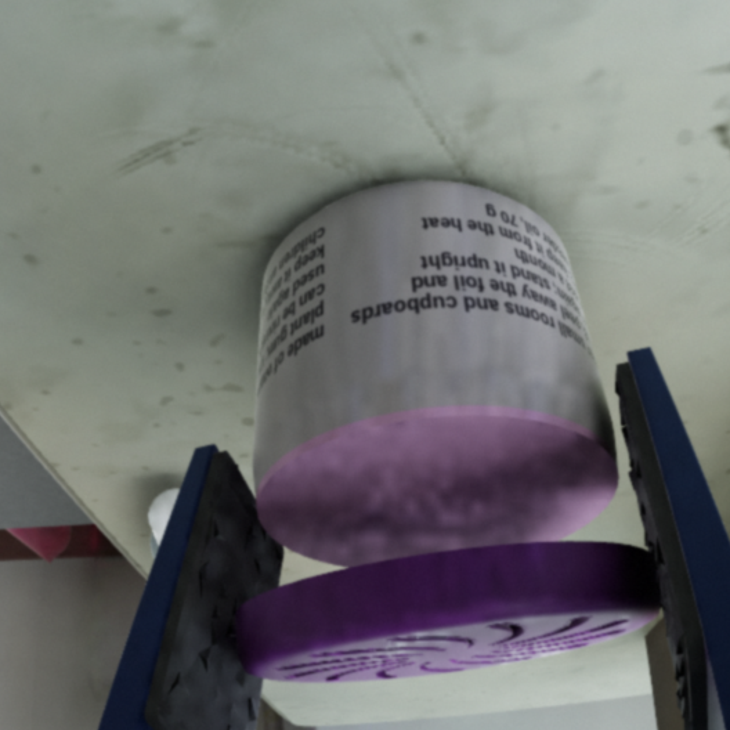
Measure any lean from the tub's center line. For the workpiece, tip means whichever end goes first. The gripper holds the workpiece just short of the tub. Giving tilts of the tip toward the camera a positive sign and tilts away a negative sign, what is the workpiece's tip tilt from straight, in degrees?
+7.8°

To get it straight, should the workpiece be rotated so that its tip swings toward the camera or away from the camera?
Away from the camera

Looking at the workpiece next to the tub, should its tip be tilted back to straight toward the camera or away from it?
Its tip should be tilted back away from the camera.

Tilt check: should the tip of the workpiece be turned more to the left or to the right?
right

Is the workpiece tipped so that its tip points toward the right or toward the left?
Its tip points toward the left.

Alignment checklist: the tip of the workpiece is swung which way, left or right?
left
